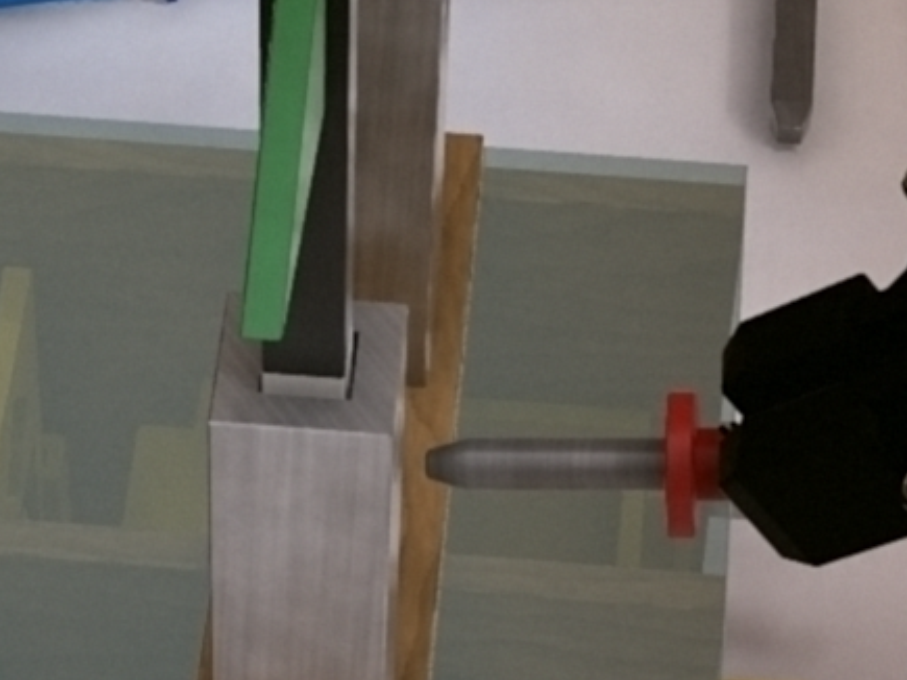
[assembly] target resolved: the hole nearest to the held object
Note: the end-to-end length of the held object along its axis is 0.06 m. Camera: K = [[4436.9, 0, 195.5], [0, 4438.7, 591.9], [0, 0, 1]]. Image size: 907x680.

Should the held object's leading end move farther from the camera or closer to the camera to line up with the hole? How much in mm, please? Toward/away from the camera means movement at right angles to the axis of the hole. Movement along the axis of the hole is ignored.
Hard to tell from this view: probably between 12 mm closer and 13 mm farther. A closer look or another angle would help.
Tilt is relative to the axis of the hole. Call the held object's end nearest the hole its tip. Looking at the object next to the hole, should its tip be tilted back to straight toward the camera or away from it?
Its tip should be tilted back toward the camera.
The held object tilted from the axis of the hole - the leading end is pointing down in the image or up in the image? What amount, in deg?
4 degrees down
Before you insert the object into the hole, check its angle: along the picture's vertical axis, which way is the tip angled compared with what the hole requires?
Down
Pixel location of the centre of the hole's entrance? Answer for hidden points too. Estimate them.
x=397, y=442
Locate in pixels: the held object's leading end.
x=426, y=464
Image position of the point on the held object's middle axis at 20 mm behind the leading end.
x=605, y=464
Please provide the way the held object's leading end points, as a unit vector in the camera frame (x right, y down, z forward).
[-0.99, 0.00, 0.17]
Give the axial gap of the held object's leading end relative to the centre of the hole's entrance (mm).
3
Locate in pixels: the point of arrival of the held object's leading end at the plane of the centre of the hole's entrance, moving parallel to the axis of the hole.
x=396, y=461
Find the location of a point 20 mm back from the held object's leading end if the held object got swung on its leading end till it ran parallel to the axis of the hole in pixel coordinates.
x=605, y=478
